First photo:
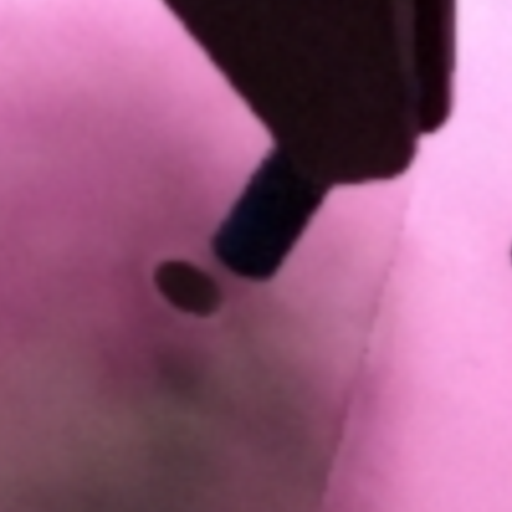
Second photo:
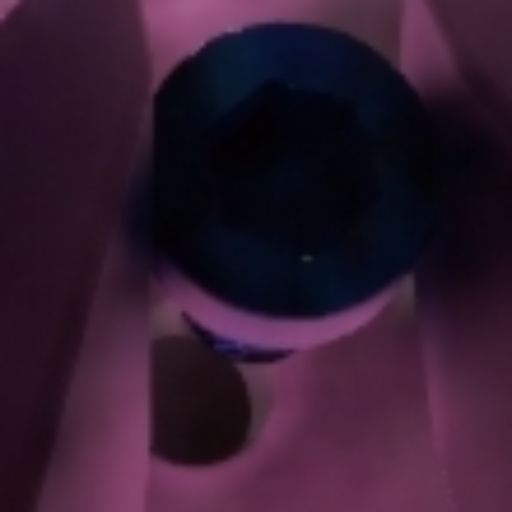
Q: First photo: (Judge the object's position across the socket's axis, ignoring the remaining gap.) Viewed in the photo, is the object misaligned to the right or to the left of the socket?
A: Right
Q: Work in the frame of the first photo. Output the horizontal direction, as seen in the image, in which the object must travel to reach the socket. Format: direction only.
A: left
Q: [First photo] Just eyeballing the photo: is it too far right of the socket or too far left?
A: It's too far right.
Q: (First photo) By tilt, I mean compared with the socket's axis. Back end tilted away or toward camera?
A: away
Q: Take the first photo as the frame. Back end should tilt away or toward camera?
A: toward
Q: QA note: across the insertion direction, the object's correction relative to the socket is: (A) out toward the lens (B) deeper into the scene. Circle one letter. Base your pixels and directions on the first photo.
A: B
